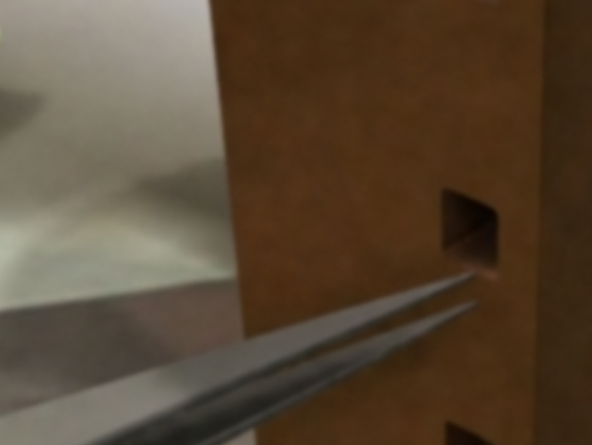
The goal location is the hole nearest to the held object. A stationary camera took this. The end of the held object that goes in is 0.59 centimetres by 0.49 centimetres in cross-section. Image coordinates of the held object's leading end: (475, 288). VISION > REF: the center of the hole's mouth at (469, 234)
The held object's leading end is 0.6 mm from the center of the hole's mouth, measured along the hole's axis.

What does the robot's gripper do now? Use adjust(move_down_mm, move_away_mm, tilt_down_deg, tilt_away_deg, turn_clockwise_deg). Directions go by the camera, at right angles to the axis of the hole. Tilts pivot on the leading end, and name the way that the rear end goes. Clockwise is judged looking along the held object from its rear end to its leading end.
adjust(-4.1, -2.5, 10, -21, 1)
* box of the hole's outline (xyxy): [441, 184, 498, 283]
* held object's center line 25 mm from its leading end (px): (199, 404)
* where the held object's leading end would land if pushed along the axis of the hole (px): (479, 285)
